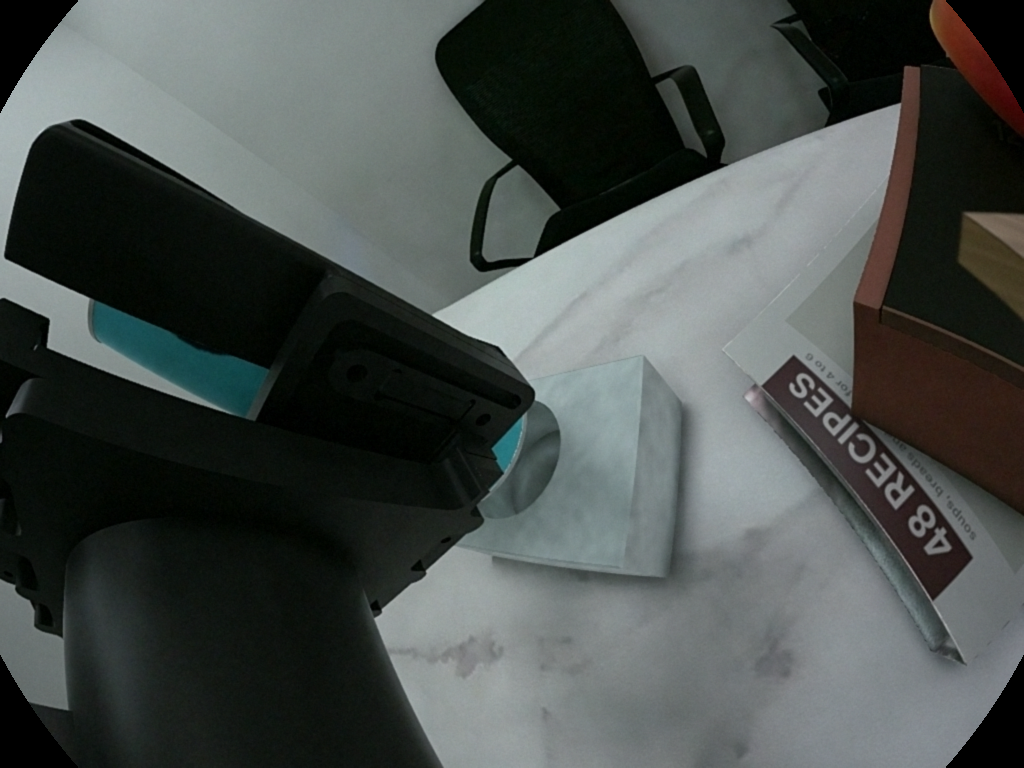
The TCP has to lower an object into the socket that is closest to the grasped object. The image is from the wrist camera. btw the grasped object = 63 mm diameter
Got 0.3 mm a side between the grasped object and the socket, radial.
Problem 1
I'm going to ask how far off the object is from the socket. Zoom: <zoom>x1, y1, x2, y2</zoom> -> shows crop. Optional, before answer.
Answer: <zoom>420, 350, 640, 570</zoom>
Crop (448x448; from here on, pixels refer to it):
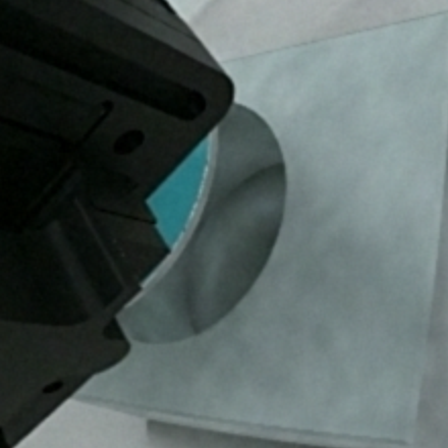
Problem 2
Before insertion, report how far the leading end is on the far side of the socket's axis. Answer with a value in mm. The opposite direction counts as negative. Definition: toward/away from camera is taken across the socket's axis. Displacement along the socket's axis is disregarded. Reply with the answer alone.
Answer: 0.7
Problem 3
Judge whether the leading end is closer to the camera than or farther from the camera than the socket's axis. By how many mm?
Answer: farther, 0.7 mm
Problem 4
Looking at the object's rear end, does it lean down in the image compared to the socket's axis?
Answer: yes
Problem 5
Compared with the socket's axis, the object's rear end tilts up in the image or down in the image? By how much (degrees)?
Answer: down, 2 degrees
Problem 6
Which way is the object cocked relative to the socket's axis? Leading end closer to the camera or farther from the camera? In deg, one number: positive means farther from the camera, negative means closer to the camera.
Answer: -2
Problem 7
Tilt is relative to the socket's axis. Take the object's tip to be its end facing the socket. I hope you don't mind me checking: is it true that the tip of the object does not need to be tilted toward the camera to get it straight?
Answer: Yes
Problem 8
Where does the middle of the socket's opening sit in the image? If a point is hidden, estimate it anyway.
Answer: (178, 217)
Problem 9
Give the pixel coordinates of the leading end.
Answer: (115, 184)
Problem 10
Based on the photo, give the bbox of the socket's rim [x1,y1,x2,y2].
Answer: [89, 100, 286, 343]
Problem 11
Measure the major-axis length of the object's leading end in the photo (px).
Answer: 275 px
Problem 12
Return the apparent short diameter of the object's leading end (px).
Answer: 160 px
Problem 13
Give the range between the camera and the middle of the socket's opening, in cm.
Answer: 20.0 cm
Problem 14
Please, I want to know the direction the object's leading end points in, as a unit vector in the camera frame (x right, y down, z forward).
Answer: [0.69, 0.43, 0.58]
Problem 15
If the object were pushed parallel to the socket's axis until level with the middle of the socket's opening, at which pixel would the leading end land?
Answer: (177, 216)
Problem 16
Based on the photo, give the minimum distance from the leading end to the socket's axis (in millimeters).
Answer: 0.7 mm
